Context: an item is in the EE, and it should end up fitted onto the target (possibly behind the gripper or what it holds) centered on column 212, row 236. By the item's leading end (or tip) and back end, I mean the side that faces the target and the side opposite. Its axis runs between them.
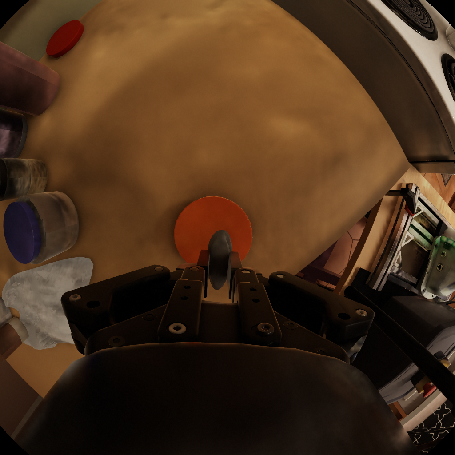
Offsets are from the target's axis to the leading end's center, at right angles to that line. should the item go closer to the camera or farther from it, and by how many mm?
closer to the camera, 6.6 mm
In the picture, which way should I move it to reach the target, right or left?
left
